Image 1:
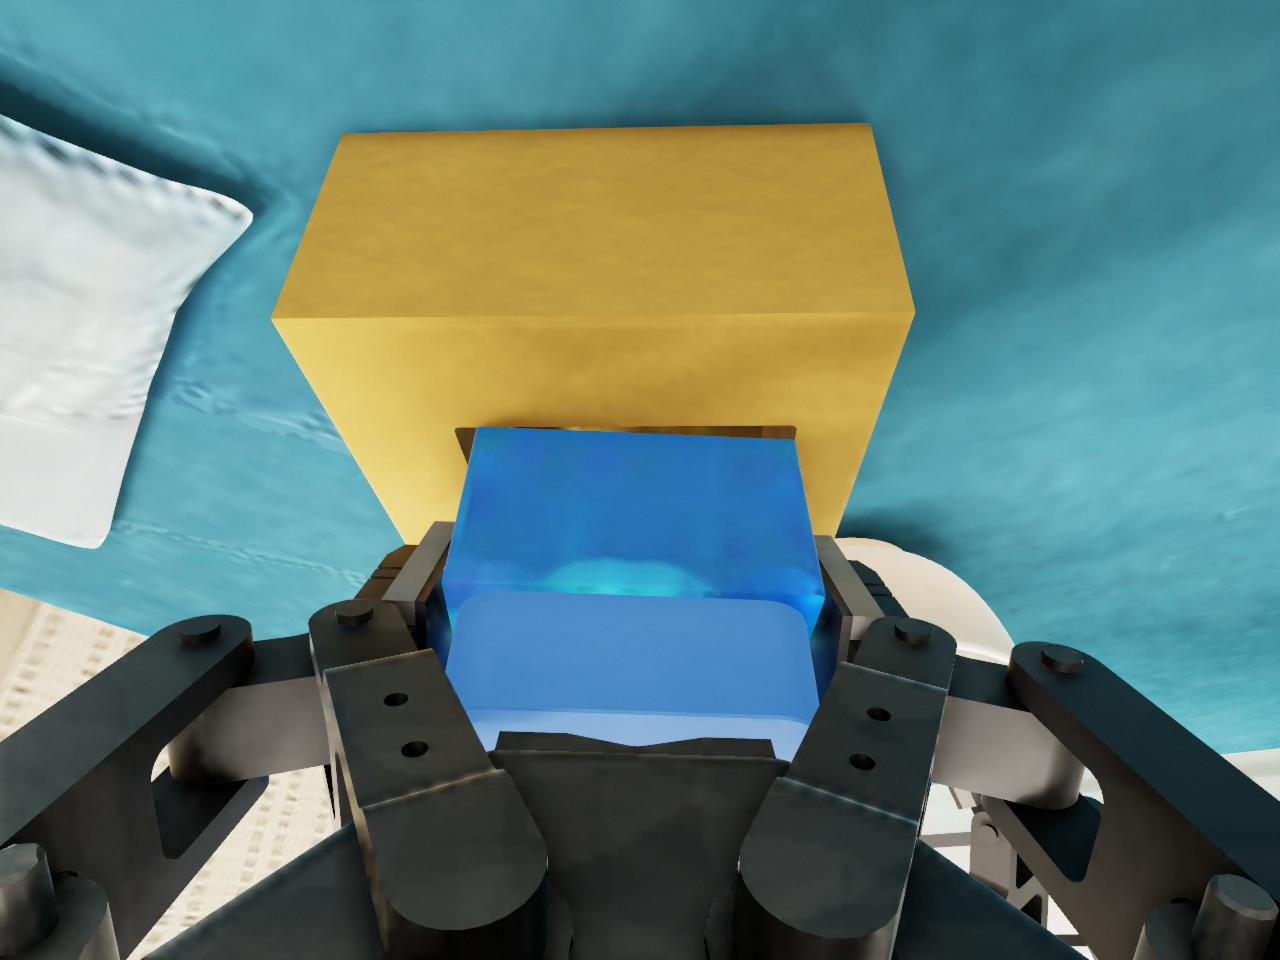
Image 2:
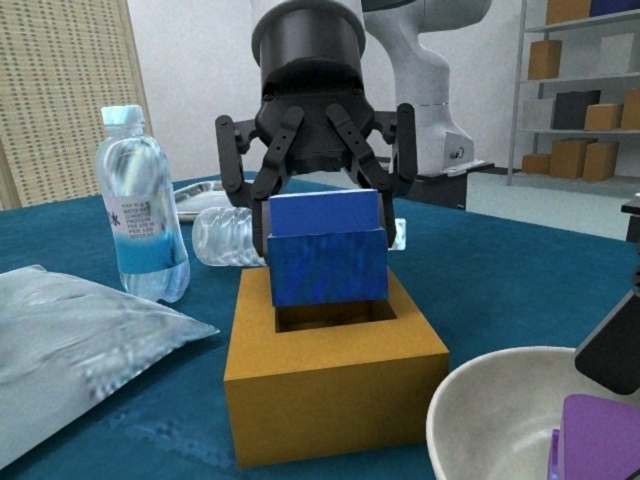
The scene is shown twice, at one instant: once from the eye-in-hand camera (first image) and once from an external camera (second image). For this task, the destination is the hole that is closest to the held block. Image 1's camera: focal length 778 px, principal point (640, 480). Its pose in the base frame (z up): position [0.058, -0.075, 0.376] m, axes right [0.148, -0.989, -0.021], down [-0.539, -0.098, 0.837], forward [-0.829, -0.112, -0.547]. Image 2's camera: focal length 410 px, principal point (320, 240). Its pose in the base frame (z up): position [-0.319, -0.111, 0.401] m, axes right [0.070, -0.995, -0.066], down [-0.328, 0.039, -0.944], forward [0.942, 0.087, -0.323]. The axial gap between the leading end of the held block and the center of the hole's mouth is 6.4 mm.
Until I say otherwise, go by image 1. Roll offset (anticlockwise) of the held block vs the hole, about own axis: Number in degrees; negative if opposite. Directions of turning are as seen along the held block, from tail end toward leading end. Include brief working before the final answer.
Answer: Across its leading end, its midline runs from (490, 531) to (770, 542)
Matched to the hole, that would run from (491, 539) to (772, 535)
So it's rolled about 5° clockwise
Final answer: -5
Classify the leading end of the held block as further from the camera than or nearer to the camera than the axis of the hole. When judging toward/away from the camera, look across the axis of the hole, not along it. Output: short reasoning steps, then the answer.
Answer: Image 1: leading end at (631, 537), hole at (631, 515)
Image 2: leading end at (328, 287), hole at (329, 298)
Let g be the gap along the axis, d the offset away from image 1's camera, and s the offset to the right in image 1
s ≈ 0.0 mm
In image 1 it looks 5.0 mm out along the axis: 0.86 g + 0.51 d = 5.0
In image 2 it looks 6.1 mm out along the axis: 0.89 g - 0.45 d + 0.02 s = 6.1
Solving: g = 6.4 mm, d = -0.9 mm
Final answer: Nearer
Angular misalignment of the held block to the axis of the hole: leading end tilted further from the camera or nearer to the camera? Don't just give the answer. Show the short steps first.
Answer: If it were straight, the held block would be seen about 61° from end-on
It's seen about 50° from end-on
Its tail end leans 61 - 50 = 11° nearer to the camera, so its leading end points further from the camera
Final answer: Further
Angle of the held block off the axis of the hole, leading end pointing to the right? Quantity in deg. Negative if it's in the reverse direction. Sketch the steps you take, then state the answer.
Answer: Leading end at (631, 537)
30 mm back along its center line: (628, 655)
If it were straight, that would be at (627, 667)
The difference has a component of 0.7 px to the right
At about 5.03 px/mm, that's 0.7 / 5.03 = 0.1 mm
Its tail end leans asin(0.1 / 30) = 0° that way
Final answer: 0
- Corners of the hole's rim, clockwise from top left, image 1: (452, 427), (798, 425), (764, 580), (512, 579)
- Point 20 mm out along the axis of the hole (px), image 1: (629, 595)
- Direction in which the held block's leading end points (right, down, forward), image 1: [0.01, -0.72, 0.70]
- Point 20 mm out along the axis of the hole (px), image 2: (327, 267)
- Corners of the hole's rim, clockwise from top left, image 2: (274, 281), (370, 271), (398, 318), (275, 333)
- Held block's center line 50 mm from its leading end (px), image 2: (322, 205)
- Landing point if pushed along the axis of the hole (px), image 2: (329, 297)
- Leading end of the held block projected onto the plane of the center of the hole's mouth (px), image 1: (631, 512)
